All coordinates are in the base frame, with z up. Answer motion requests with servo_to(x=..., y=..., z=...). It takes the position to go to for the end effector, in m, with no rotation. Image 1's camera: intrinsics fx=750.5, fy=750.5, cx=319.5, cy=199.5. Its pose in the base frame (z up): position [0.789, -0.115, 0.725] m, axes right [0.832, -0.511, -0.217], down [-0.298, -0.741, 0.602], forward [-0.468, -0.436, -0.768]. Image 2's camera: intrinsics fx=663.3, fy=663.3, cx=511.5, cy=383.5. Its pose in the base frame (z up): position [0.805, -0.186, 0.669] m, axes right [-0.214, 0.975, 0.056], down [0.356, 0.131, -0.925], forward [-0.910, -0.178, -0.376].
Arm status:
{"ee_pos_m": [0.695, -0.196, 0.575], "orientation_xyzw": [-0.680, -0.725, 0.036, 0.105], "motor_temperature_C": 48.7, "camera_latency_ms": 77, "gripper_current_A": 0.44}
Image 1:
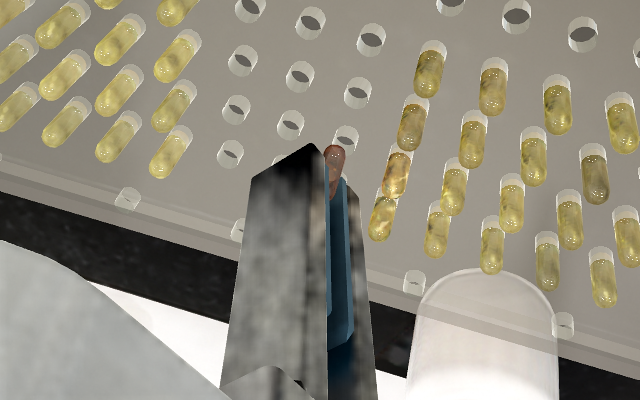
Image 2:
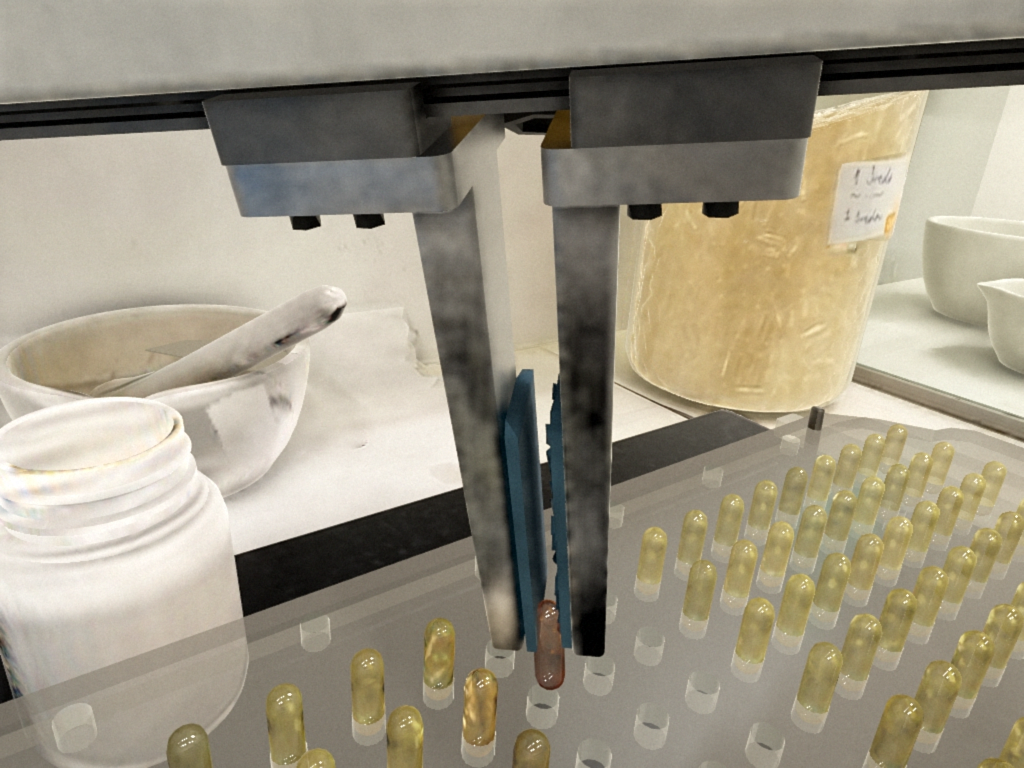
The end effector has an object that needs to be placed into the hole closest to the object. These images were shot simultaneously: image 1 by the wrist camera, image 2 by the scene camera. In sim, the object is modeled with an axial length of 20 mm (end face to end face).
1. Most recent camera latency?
77 ms
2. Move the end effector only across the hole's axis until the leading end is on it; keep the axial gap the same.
servo_to(x=0.696, y=-0.197, z=0.575)
